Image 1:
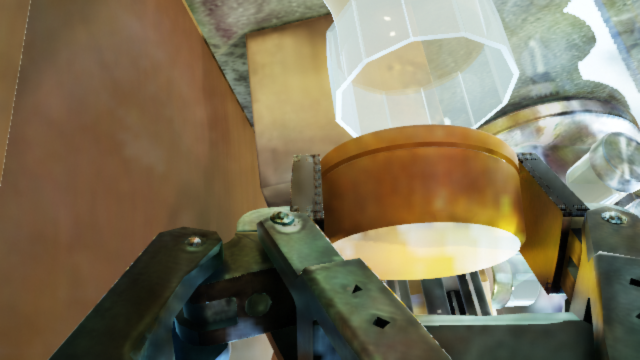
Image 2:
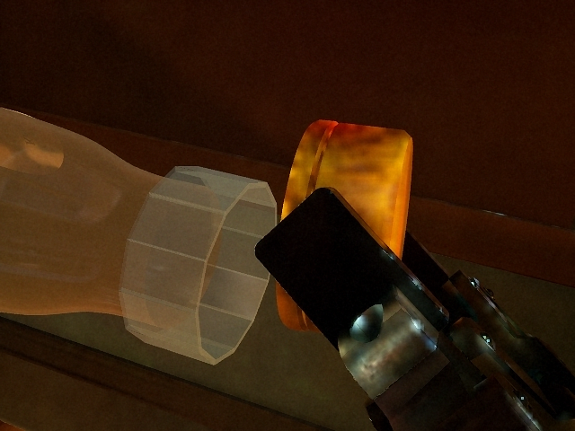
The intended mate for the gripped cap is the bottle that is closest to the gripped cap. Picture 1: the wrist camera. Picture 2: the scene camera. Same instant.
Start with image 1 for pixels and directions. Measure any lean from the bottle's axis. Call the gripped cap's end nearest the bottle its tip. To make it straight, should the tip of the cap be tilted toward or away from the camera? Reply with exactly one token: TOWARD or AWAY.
AWAY
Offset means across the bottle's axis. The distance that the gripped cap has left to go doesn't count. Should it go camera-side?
Yes.
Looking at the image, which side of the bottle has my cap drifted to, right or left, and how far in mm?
Left, 7 mm
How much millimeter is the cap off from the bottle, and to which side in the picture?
7 mm to the left
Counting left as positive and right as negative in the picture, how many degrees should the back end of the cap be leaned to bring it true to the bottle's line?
-7°
